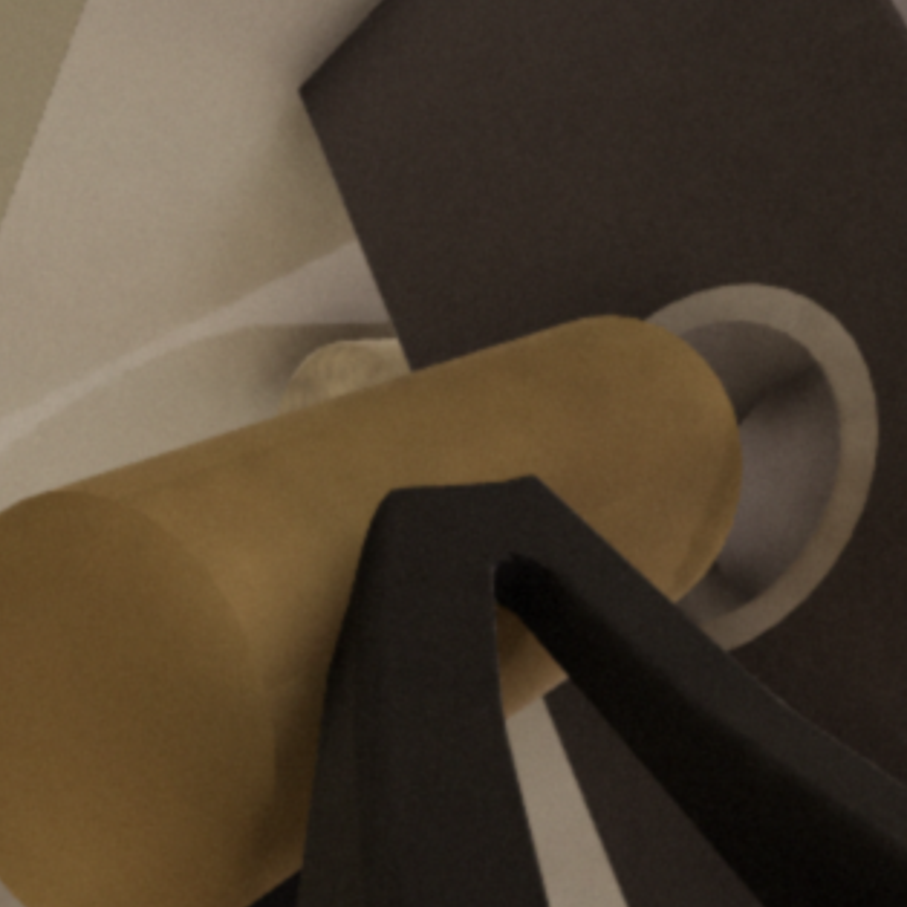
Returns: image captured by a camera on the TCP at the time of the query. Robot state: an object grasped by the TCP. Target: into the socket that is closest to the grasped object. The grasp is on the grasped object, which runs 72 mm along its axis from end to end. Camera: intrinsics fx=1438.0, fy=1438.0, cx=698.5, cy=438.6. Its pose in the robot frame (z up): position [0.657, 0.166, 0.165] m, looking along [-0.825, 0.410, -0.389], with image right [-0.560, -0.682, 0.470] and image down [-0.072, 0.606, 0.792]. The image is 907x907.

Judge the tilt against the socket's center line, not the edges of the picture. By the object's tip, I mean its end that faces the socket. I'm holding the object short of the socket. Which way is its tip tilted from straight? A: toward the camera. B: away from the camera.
B
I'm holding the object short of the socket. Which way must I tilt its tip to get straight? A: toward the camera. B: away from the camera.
A
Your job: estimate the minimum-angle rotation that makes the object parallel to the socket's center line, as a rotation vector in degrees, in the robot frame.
[0, 17, -8]
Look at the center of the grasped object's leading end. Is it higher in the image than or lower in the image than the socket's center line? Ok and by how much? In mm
1 mm lower
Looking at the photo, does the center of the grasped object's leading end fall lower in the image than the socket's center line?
yes
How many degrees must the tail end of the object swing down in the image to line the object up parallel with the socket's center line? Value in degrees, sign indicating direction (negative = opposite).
-18
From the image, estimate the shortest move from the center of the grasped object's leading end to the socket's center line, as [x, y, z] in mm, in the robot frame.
[0.0, -1.0, -0.5]
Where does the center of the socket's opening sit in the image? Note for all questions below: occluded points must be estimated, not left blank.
(693, 475)
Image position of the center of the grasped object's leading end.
(599, 476)
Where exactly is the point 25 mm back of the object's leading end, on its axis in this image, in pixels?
(466, 543)
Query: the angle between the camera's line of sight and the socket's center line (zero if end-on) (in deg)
34
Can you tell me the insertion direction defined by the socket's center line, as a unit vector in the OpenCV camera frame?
[0.56, 0.07, 0.83]
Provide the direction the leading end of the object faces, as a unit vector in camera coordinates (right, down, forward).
[0.48, -0.25, 0.84]
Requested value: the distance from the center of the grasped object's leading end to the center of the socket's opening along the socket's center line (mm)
19
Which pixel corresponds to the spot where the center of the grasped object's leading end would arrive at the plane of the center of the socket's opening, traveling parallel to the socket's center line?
(690, 483)
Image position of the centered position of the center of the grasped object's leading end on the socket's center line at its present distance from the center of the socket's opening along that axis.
(603, 467)
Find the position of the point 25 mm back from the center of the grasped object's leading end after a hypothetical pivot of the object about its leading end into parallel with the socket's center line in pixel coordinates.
(447, 463)
